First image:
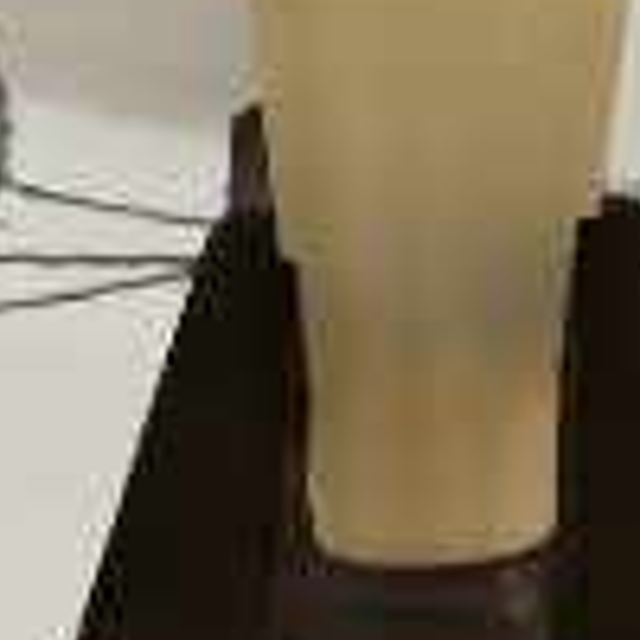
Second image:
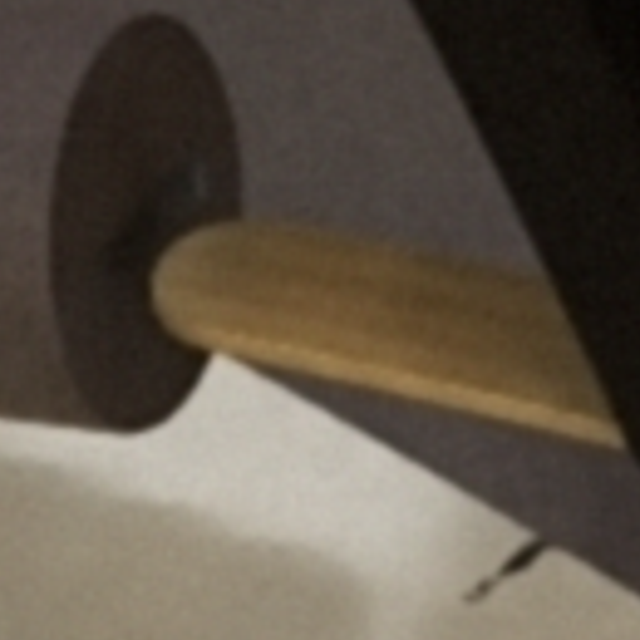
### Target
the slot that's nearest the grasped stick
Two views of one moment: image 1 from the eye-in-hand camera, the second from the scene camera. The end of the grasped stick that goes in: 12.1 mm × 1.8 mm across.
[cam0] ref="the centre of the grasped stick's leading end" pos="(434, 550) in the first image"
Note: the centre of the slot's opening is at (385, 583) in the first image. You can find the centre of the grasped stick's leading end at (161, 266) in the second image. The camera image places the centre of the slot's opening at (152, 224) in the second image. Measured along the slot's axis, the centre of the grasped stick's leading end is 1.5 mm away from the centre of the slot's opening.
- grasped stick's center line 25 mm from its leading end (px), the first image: (434, 399)
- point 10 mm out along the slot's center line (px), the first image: (382, 554)
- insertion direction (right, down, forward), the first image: [-0.05, 0.32, 0.95]
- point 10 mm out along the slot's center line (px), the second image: (295, 236)
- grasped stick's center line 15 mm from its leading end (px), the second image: (383, 314)
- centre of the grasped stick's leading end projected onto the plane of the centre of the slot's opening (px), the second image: (140, 264)
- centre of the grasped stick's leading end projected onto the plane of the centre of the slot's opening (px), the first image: (434, 554)
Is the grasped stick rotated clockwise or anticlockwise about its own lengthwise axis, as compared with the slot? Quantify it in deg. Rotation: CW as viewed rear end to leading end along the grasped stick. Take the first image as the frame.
anticlockwise, 7°
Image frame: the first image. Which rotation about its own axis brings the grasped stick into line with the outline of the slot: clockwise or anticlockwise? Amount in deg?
clockwise, 7°
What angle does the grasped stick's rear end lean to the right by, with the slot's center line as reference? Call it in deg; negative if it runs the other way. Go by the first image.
0
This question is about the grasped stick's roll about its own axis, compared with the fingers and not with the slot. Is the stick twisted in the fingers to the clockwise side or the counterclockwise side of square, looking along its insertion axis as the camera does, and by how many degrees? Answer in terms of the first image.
the counterclockwise side, 6 degrees
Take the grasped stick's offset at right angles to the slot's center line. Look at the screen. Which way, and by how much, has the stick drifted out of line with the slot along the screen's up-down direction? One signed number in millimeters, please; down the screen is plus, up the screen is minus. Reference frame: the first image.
-1.6 mm
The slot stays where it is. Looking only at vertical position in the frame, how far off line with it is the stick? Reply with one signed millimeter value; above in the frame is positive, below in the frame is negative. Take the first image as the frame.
+1.6 mm
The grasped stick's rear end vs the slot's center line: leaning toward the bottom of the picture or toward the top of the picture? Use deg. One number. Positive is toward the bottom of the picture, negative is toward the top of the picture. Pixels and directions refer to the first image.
-7
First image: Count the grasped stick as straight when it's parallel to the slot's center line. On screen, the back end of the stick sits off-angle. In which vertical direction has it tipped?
Up
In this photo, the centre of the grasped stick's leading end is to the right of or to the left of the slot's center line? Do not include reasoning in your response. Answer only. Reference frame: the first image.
right
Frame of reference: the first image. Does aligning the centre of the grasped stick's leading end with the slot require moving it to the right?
no
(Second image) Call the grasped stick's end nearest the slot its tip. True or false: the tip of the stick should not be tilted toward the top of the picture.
True
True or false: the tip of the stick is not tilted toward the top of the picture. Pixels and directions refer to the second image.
False
